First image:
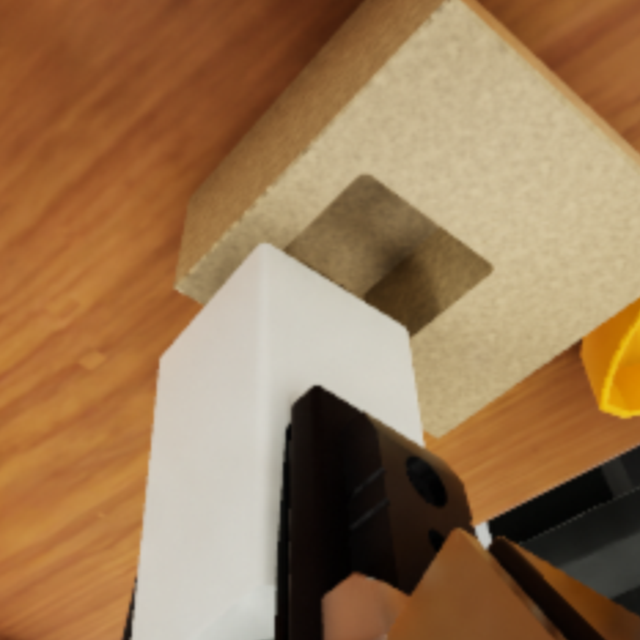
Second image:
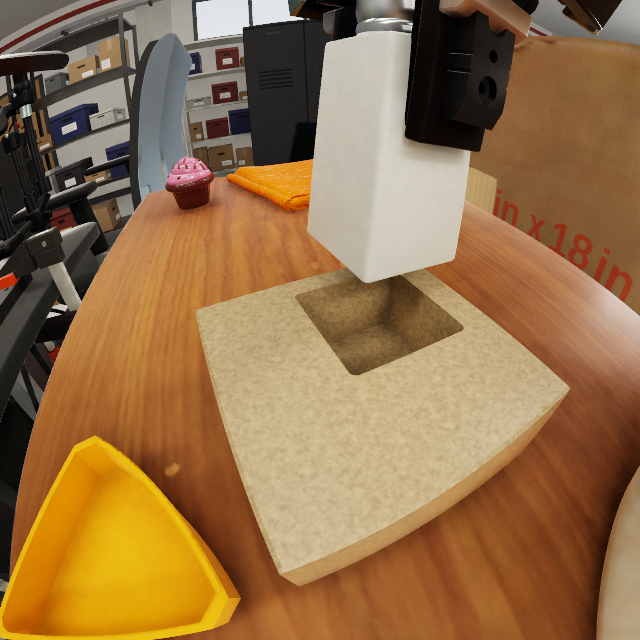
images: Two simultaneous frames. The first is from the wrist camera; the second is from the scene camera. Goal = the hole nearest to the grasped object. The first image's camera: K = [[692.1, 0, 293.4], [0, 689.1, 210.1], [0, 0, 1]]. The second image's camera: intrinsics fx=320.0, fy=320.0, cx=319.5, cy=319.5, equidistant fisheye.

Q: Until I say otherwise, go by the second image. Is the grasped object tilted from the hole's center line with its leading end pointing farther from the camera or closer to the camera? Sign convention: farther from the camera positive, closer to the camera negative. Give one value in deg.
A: 1
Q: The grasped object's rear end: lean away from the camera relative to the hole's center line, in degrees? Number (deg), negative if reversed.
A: -1
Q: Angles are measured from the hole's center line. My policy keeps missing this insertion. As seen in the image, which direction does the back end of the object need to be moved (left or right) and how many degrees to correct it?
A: Left, 4 degrees
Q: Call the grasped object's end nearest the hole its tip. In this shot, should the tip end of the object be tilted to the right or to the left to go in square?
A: It should be tilted to the right.
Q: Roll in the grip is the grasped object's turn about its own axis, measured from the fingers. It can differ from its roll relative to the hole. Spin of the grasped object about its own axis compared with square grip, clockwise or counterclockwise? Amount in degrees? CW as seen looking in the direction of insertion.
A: Counterclockwise, 1°
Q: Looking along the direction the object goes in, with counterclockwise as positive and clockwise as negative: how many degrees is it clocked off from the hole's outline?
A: 2°
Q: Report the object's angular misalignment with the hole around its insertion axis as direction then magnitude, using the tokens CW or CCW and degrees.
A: CCW 2
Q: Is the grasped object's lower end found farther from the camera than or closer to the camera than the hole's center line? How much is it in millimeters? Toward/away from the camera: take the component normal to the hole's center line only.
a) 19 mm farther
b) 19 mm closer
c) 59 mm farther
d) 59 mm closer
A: a
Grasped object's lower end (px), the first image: [282, 343]
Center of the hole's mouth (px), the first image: [368, 279]
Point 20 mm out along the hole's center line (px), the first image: [381, 350]
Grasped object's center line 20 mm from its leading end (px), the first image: [284, 421]
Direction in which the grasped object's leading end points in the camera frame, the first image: [-0.03, -0.50, 0.87]
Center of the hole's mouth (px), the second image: [377, 311]
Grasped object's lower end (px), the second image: [379, 245]
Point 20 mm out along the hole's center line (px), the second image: [382, 248]
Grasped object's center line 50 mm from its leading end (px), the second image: [397, 82]
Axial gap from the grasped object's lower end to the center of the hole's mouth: 12 mm
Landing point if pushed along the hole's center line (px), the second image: [377, 277]
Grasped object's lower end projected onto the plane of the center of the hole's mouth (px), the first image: [281, 301]
